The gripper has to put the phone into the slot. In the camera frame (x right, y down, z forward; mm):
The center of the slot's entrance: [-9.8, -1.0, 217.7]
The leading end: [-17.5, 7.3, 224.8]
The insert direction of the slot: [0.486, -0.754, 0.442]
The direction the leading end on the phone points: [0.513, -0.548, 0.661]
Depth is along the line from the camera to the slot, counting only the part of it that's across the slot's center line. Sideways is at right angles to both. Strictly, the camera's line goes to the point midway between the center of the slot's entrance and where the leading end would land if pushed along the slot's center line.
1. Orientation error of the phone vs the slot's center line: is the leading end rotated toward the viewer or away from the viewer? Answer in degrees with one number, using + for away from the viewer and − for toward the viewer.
15
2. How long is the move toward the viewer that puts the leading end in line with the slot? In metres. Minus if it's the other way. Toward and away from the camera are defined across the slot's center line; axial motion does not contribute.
0.011
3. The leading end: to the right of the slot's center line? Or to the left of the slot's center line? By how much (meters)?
Left, 0.001 m
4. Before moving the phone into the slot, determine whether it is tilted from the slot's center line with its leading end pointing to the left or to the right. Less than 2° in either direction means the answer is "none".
Right
